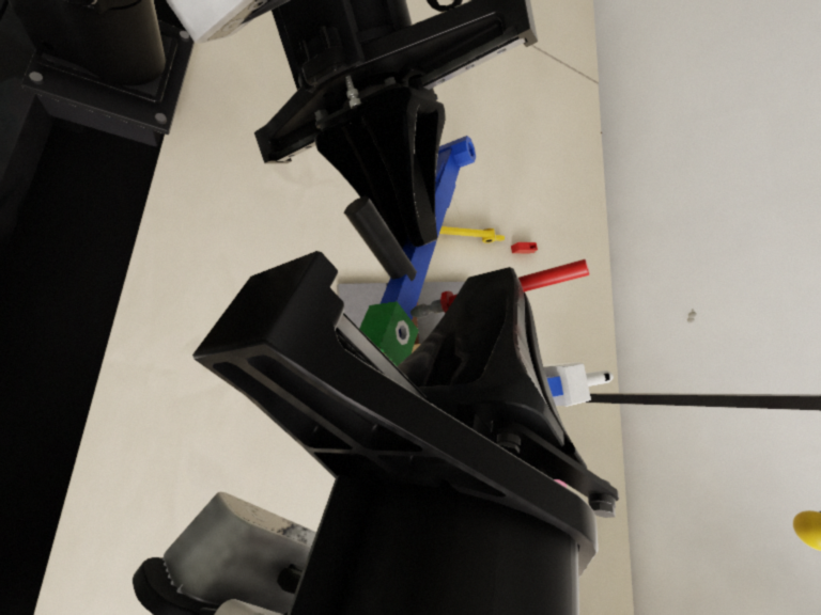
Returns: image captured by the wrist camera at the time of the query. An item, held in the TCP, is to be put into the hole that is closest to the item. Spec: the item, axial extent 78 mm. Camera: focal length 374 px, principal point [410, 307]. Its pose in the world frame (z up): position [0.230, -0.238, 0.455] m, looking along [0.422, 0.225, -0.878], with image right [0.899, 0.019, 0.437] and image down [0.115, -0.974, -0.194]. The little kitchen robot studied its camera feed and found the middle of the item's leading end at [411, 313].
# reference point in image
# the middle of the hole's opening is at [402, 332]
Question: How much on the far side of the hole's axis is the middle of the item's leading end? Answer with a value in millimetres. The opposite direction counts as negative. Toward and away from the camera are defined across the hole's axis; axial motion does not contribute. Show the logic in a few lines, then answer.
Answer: Leading end at [411, 313], hole at [402, 332]
Gap along the axis ≈ 3.2 mm
Pushed straight in, it lands at [406, 314]
Its miss has a component of 5.4 px to the far side
Scale that way ≈ 1.14 px/mm
Offset = 5.4 / 1.14 = 4.7 mm
Answer: 4.7
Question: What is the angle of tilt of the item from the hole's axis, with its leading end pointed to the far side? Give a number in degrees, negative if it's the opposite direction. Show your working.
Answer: If it were straight, the item would be seen about 58° from end-on
It's seen about 60° from end-on
Its back end leans 60 - 58 = 2° to the far side, so its leading end points to the near side
Answer: -2
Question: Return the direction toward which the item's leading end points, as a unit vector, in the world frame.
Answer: [-0.52, -0.13, -0.85]
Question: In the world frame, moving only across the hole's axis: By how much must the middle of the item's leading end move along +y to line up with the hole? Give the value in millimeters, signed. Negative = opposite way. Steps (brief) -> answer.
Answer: Move toward the bottom of the picture ≈ 8.6 mm, along [0.19, -0.98, -0.11]
Move to the far side ≈ -4.7 mm, along [0.83, 0.22, -0.51]
y: 8.6 × -0.98 + -4.7 × 0.22 = -9.5 mm
Answer: -9.5
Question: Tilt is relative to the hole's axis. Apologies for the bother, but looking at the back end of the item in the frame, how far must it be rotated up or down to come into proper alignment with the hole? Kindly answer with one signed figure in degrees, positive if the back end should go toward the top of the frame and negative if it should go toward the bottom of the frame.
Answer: -7°
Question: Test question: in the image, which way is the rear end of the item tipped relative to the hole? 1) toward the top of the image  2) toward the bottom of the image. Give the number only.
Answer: 1
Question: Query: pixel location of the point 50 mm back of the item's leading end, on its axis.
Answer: [514, 286]
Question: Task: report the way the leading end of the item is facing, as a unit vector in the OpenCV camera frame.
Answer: [-0.84, 0.23, 0.49]
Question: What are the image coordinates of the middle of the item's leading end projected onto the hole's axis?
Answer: [408, 332]
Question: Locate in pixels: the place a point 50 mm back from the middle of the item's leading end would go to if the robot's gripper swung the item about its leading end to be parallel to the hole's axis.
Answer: [516, 301]
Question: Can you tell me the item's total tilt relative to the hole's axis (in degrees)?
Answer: 7 degrees
